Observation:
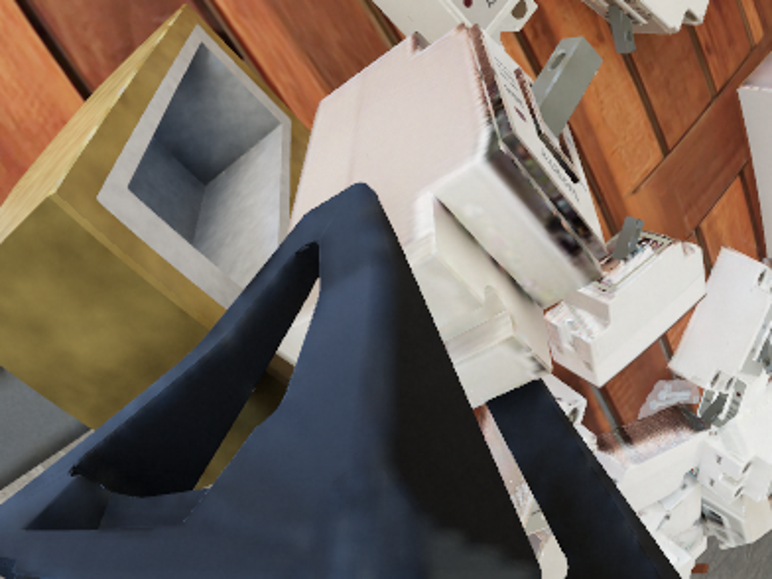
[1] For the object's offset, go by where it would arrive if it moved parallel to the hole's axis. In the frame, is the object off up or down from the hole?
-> down

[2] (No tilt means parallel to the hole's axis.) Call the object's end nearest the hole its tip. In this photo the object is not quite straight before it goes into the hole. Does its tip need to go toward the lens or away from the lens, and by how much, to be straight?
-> Toward the lens, 9°

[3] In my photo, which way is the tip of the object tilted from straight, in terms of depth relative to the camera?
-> Away from the camera

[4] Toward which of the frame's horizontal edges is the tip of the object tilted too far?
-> Toward the top edge

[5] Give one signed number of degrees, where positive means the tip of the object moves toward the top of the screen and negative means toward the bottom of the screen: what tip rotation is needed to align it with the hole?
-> -2

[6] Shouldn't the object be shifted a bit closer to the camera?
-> No

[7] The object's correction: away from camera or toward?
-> Away from the camera.

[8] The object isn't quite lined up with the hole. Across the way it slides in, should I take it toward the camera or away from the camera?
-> away
